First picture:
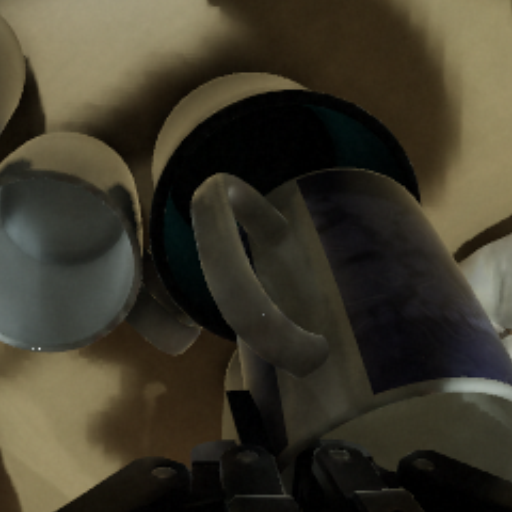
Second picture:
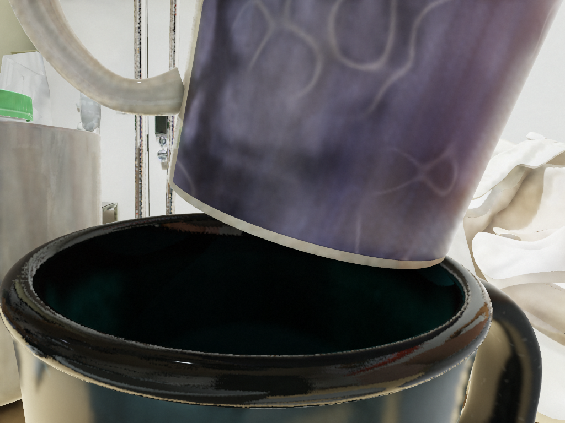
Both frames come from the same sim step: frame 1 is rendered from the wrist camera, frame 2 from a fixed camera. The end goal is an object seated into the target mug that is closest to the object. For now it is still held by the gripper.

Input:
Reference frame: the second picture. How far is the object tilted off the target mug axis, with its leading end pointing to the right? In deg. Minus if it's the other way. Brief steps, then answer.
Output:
Leading end at [304, 204]
50 mm back along its center line: [361, 11]
If it were straight, that would be at [317, 14]
The difference has a component of 40.5 px to the right
At about 3.98 px/mm, that's 40.5 / 3.98 = 10.2 mm
Its rear end leans asin(10.2 / 50) = 12° that way, so its leading end points to the left
Answer: -12
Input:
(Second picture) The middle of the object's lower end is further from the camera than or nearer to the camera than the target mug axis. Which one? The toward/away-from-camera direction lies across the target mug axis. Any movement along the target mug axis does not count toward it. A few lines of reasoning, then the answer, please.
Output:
The second picture: leading end at [304, 204], target mug at [263, 245]
The first picture: leading end at [330, 259], target mug at [292, 232]
Let g be the gap along the axis, d the offset away from the second picture's camera, and s the offset to the right in the second picture
s ≈ 10.8 mm
In the second picture it looks 12.1 mm out along the axis: 0.97 g + 0.26 d - 0.02 s = 12.1
In the first picture it looks 6.5 mm across the axis (right is positive): 0.99 d - 0.13 s = 6.5
Solving: g = 10.6 mm, d = 8.0 mm
Answer: further
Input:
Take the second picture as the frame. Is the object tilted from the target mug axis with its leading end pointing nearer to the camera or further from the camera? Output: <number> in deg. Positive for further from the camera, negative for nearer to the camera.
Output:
6
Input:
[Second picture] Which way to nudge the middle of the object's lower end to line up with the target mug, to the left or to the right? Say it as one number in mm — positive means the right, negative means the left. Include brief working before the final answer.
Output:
Leading end at [304, 204], target mug at [263, 245]
Gap along the axis ≈ 10.6 mm
Pushed straight in, it lands at [302, 240]
Its miss has a component of 38.9 px to the right
Scale that way ≈ 3.61 px/mm
Offset = 38.9 / 3.61 = 10.8 mm
Answer: -10.8
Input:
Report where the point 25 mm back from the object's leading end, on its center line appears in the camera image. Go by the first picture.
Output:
[348, 305]
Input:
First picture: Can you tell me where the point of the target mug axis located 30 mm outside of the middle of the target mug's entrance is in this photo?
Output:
[313, 266]
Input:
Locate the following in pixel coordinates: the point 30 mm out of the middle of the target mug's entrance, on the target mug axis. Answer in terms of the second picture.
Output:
[268, 128]
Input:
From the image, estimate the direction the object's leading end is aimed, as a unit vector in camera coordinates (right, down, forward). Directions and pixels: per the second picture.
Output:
[-0.26, 0.93, 0.25]
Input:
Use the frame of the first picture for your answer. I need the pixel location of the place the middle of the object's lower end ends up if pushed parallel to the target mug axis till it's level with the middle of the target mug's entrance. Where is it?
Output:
[322, 247]
